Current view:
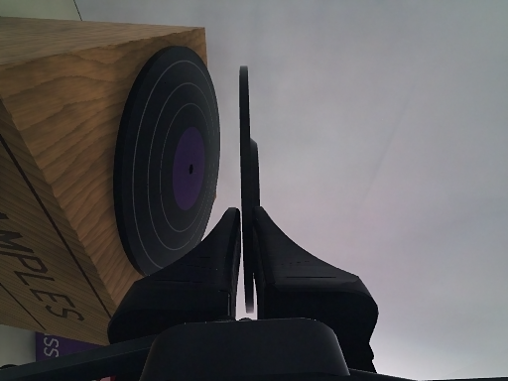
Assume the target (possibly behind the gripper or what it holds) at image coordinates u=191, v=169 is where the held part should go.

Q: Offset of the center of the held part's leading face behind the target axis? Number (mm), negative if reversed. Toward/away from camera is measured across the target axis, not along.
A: -2.5
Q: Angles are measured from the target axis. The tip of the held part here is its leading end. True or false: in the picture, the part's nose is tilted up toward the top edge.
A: False
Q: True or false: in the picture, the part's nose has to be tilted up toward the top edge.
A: True
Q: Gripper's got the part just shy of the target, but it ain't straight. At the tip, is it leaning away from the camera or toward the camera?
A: Toward
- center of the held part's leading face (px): [244, 189]
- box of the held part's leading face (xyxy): [239, 66, 247, 313]
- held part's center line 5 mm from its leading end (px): [251, 189]
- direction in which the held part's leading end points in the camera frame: [-1.00, 0.03, -0.02]
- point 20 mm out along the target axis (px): [218, 172]
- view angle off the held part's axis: 89.1°
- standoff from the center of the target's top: 39.5 mm
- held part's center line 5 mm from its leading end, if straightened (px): [251, 190]
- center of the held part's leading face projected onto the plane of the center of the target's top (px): [188, 182]
